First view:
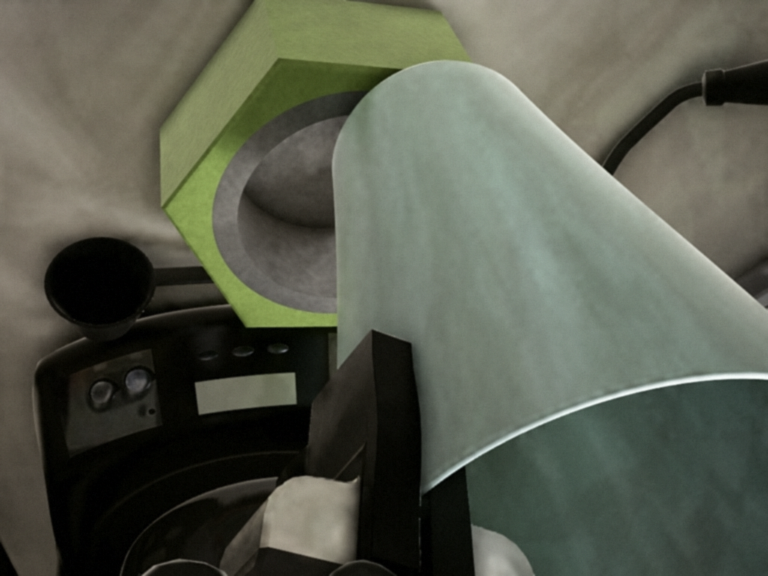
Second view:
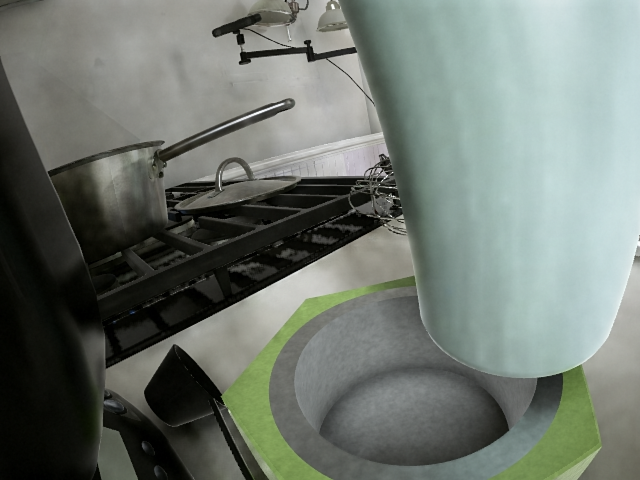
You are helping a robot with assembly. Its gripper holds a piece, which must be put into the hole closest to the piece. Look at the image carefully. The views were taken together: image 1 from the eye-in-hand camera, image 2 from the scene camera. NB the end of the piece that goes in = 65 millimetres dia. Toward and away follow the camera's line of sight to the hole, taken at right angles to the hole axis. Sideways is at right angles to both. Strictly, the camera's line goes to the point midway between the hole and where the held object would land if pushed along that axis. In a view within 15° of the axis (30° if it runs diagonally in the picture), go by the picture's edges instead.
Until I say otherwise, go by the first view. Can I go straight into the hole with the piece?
Not yet. Swing the piece's tail end 3.2° farther from the camera, pivoting on its leading end. Shift the piece 28.3 mm left and 14.6 mm farther from the camera. Then guide it straight in.
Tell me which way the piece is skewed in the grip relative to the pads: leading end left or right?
Left
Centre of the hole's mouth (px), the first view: (352, 215)
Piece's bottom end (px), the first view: (433, 153)
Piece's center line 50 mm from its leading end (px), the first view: (482, 263)
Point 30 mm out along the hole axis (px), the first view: (372, 281)
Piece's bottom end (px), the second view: (515, 316)
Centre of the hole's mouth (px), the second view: (415, 358)
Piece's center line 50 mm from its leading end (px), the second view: (519, 138)
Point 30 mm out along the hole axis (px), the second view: (412, 260)
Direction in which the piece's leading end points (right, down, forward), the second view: [0.16, 0.95, 0.27]
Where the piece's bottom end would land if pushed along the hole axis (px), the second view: (513, 331)
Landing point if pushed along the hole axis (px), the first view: (428, 143)
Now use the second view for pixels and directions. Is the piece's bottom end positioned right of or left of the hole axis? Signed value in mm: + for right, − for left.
28.1
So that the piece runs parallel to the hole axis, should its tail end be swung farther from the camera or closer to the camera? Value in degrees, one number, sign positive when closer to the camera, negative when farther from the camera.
3.2
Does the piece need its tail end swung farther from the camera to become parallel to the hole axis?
No
